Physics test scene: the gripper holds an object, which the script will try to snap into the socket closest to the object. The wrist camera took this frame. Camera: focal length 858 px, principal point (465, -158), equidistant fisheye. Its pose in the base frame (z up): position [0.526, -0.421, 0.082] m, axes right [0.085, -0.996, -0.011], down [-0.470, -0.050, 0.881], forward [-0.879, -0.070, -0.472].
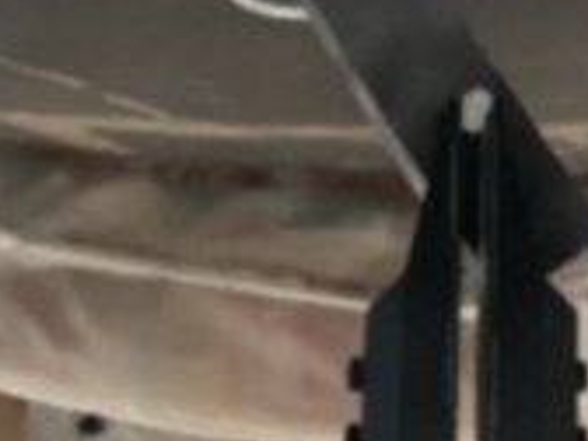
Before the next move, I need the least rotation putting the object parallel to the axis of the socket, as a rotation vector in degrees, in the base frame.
[0, 1, -1]
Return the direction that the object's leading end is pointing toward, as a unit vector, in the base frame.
[-1.00, 0.00, -0.01]
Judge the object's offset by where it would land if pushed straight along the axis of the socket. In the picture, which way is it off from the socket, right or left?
right
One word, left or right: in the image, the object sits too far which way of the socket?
right
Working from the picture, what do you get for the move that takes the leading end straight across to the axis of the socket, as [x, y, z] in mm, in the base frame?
[0.1, 2.5, 1.1]
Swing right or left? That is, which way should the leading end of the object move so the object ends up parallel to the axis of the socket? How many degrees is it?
1.1 degrees left
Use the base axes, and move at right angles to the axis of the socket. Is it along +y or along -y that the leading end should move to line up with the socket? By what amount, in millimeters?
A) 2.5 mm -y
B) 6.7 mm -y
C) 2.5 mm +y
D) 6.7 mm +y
C
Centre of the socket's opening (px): (453, 124)
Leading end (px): (471, 114)
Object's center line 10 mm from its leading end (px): (477, 103)
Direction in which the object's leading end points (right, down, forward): [-0.09, 0.46, 0.88]
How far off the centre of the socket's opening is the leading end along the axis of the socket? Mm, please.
Can't tell exactly from nearly end-on: roughly 1 to 16 mm. A side view would help.
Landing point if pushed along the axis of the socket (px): (468, 118)
